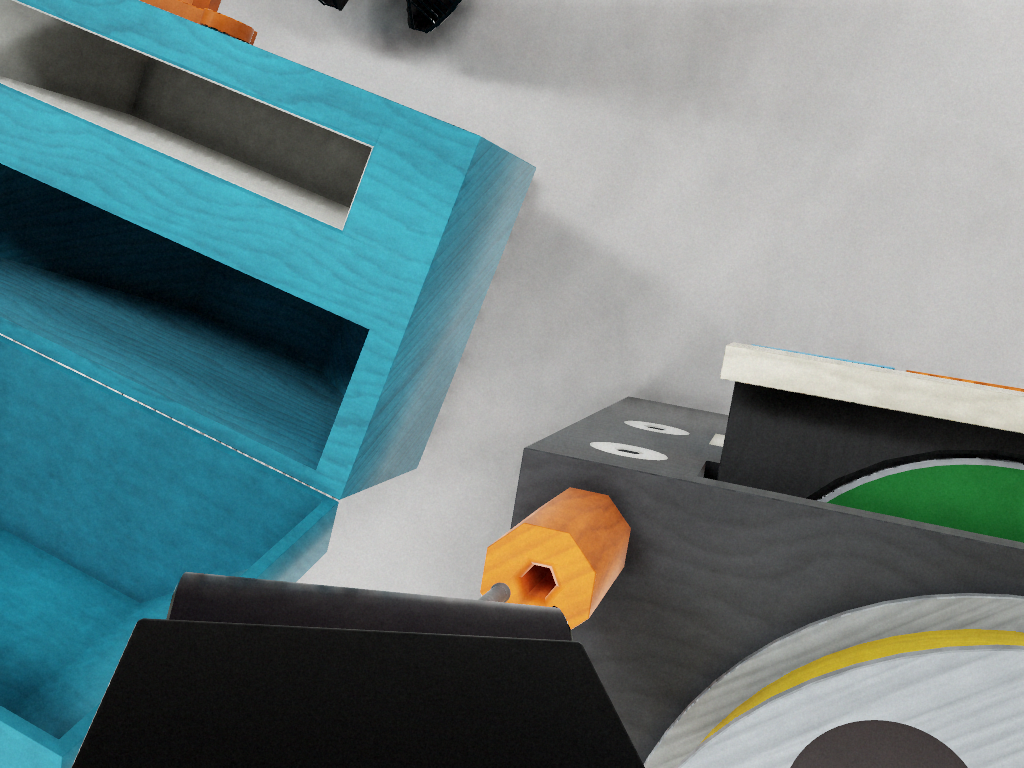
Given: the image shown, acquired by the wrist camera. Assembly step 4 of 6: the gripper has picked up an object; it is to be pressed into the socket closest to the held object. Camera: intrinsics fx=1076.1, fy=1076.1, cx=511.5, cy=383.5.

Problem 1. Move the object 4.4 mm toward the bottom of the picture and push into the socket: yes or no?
No. Swing the object's back end 3° to the right, pivoting on its leading end. Then make that move, and guide it straight in.

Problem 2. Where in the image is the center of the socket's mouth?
(536, 583)

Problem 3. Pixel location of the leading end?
(503, 590)

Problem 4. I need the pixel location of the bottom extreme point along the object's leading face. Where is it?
(503, 600)

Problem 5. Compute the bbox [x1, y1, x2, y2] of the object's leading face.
[493, 580, 513, 600]

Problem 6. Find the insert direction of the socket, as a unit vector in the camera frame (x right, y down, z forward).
[0.25, -0.06, 0.96]

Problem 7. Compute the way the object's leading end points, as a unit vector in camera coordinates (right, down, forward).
[0.31, -0.08, 0.95]

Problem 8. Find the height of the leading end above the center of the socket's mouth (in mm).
23.4

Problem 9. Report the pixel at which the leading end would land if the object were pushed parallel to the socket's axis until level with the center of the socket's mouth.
(535, 560)

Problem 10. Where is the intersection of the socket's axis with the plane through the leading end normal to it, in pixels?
(505, 616)
